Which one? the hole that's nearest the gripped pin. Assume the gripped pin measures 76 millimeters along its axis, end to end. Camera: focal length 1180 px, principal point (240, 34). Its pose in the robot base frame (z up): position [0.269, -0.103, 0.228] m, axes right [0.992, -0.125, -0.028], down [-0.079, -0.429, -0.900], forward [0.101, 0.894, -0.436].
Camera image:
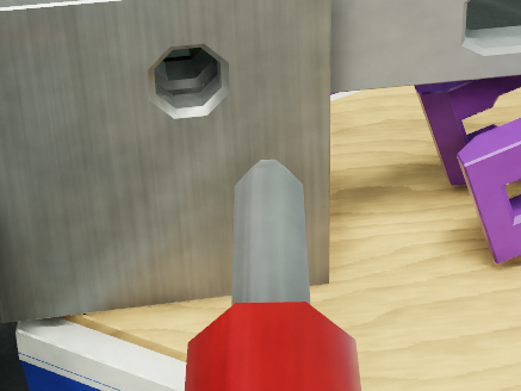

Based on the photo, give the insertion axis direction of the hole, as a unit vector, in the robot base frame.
[-0.02, 1.00, 0.01]
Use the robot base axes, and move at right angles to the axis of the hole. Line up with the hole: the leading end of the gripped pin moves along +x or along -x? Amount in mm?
-x, 7.2 mm
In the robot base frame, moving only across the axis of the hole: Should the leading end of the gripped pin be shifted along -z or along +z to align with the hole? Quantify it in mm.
+z, 1.4 mm
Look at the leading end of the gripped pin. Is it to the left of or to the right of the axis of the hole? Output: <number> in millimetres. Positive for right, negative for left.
6.7
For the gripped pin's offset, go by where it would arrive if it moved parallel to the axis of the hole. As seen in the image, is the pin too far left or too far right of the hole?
Too far right
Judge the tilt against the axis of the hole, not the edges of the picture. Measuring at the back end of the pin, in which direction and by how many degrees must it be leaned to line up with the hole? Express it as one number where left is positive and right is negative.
-9°
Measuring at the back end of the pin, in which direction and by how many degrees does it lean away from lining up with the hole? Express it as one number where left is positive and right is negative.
+9°
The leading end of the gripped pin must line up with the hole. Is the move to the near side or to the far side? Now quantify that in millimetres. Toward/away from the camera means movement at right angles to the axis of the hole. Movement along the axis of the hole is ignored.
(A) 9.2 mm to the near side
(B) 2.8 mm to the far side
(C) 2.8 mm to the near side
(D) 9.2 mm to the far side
C
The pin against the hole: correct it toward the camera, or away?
toward the camera
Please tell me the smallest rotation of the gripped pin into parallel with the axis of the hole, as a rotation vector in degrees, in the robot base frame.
[-1, 0, 9]
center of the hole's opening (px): (189, 81)
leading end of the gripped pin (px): (268, 172)
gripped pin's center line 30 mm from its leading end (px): (271, 341)
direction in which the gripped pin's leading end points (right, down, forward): [0.01, -0.45, 0.89]
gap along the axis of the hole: 22.7 mm
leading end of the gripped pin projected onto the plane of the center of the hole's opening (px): (241, 85)
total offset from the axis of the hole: 7.3 mm
